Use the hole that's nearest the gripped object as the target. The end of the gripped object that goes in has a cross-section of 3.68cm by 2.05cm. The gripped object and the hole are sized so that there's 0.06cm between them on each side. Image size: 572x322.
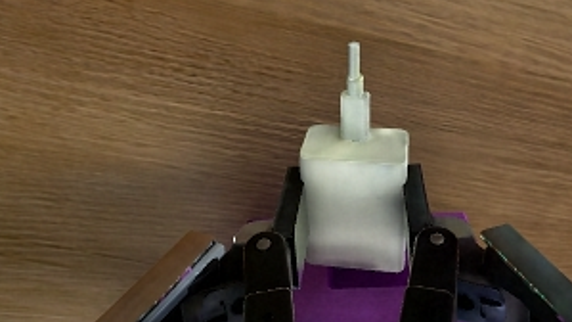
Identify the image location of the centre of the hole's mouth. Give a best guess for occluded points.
[375, 269]

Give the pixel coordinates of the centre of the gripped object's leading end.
[357, 265]

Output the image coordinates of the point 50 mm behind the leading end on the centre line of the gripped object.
[355, 158]

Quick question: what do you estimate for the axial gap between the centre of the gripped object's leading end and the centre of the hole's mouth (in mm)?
2.7 mm

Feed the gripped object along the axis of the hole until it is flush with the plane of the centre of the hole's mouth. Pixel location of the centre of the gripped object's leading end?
[357, 271]

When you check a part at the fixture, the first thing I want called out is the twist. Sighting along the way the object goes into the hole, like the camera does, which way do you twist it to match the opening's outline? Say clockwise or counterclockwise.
counterclockwise

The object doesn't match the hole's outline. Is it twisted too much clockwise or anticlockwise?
clockwise

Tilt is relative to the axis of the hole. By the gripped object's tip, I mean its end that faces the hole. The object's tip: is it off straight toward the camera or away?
Away, by 13°.

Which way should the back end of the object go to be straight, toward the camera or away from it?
Away from the camera, by 13°.

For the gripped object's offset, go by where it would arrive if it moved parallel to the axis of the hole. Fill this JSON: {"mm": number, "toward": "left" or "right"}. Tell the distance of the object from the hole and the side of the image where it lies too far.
{"mm": 6.9, "toward": "left"}

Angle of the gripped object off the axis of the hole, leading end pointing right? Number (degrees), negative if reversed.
0

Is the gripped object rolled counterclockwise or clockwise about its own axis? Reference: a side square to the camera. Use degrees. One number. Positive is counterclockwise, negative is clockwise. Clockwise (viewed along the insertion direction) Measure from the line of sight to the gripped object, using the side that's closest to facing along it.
-8

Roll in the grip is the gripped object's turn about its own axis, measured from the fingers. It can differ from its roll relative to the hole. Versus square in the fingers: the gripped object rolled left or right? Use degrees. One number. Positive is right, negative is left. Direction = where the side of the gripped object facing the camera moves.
-6
